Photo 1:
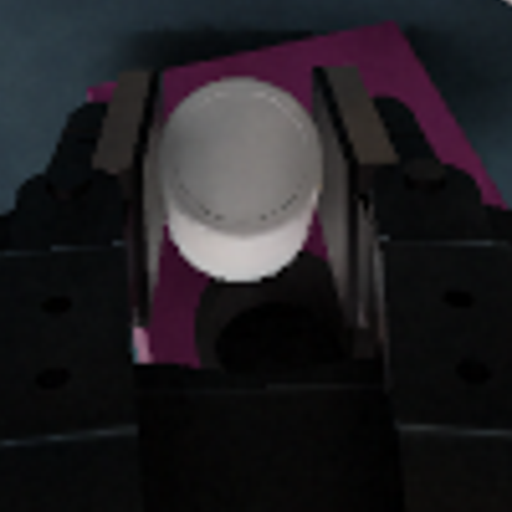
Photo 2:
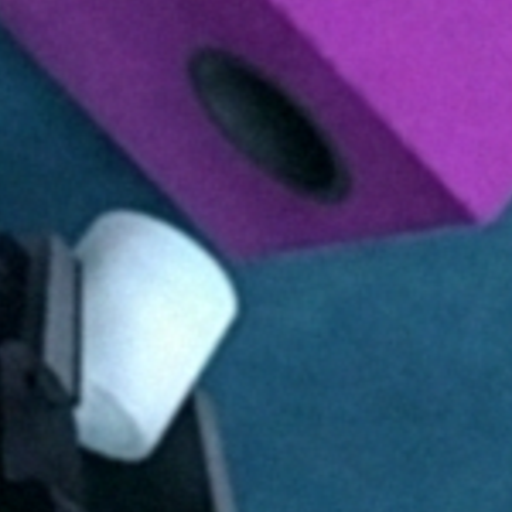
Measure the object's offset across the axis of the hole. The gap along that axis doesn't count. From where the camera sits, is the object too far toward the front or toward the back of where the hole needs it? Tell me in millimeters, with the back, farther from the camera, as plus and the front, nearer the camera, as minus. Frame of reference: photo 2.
+12.0 mm
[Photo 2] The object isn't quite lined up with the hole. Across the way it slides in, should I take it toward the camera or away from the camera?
toward
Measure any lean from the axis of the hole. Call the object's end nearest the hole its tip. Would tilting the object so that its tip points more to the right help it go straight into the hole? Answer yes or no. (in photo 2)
yes
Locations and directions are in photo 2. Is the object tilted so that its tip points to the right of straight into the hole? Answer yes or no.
no
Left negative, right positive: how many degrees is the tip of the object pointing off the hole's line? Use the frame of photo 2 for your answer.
-7°
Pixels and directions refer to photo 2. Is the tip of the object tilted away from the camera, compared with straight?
Yes
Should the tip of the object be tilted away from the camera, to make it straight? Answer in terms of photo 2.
No
